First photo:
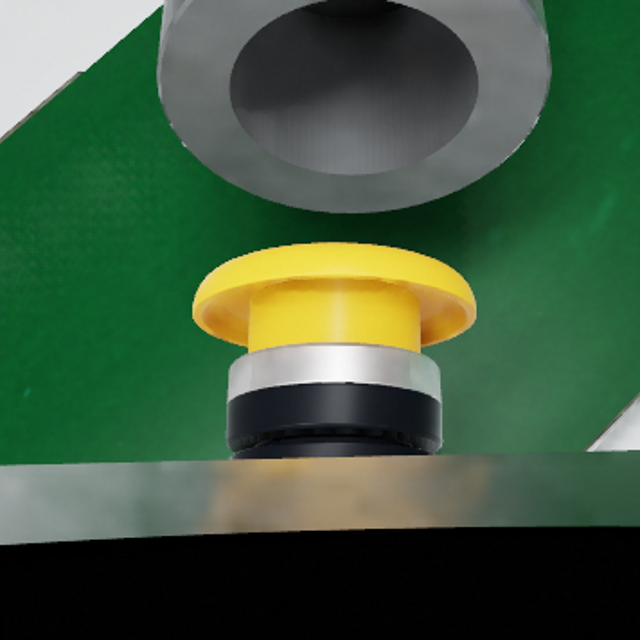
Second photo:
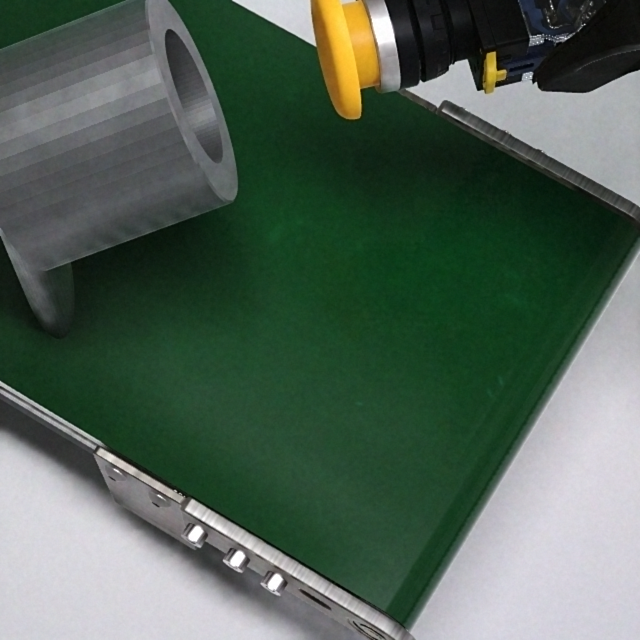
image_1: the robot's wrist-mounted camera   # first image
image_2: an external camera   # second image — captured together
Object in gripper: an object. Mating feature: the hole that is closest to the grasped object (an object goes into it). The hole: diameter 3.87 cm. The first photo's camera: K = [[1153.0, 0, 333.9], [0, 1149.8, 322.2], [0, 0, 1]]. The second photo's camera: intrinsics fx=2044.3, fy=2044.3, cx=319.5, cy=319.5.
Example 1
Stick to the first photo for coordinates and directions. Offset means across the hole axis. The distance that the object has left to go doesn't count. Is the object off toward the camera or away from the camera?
toward the camera

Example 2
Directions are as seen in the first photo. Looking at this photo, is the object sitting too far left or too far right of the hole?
It's sitting too far left.

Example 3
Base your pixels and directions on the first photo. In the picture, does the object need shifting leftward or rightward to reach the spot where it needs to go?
It needs shifting rightward.

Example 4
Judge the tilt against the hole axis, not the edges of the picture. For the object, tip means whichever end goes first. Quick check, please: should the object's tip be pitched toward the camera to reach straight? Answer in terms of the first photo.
No

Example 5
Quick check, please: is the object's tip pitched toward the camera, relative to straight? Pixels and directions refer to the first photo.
Yes

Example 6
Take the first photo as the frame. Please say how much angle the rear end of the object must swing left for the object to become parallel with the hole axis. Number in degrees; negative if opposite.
0

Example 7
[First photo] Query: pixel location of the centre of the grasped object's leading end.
(334,280)

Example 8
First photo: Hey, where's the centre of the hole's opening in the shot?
(353,94)

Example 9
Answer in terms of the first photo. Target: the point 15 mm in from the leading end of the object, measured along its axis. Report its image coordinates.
(334,387)

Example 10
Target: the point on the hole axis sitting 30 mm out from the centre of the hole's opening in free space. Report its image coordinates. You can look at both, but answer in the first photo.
(356,249)

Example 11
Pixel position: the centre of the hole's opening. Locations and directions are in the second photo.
(194,96)

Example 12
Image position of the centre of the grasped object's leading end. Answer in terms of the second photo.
(322,53)

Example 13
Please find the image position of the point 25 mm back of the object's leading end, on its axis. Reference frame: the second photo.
(413,32)

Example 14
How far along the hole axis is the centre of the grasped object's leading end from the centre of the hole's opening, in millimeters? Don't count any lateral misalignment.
37.6 mm

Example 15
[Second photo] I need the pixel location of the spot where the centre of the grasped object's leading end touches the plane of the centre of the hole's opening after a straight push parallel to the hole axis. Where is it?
(193,102)

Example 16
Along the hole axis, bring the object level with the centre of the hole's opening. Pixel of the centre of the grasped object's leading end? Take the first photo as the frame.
(333,80)
